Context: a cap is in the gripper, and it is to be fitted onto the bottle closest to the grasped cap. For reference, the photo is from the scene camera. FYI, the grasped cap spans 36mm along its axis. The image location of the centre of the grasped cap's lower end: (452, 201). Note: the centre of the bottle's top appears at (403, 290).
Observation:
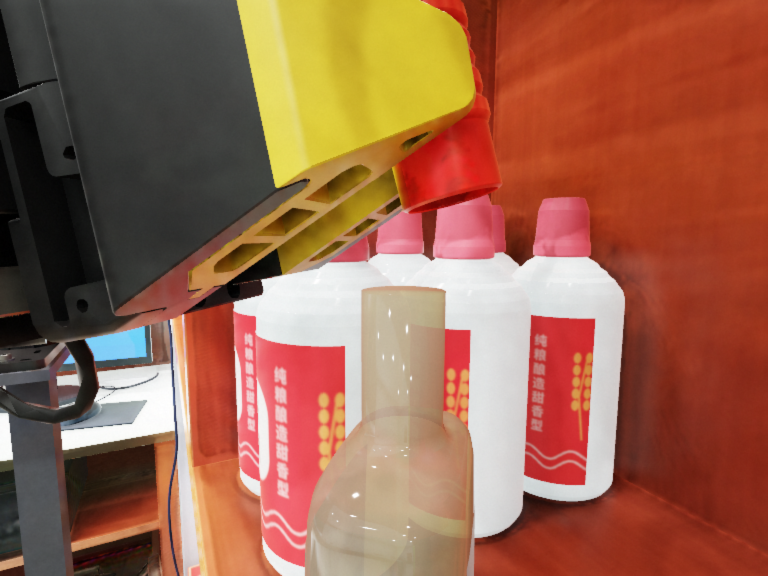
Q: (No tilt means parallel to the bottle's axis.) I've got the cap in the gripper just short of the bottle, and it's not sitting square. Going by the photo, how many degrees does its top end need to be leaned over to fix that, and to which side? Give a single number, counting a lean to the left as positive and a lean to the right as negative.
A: -15°
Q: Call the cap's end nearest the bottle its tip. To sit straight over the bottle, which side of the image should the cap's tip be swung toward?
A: Left
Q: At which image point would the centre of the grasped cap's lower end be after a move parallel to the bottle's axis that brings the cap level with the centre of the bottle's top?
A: (450, 292)
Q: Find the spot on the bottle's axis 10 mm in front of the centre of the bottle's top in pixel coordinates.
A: (403, 244)
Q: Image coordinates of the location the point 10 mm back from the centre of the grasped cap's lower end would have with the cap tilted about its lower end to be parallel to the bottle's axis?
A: (453, 151)
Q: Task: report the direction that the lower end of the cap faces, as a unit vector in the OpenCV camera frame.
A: [0.25, 0.97, 0.05]
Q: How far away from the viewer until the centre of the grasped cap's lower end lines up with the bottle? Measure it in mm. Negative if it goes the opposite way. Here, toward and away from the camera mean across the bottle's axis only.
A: 2
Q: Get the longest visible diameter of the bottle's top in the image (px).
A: 84 px
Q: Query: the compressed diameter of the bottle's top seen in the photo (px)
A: 11 px
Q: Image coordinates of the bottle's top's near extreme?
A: (400, 296)
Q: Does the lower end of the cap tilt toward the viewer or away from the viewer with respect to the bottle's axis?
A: toward
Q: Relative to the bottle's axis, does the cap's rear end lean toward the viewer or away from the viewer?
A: away
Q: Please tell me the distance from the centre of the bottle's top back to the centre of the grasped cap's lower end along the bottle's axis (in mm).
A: 19 mm
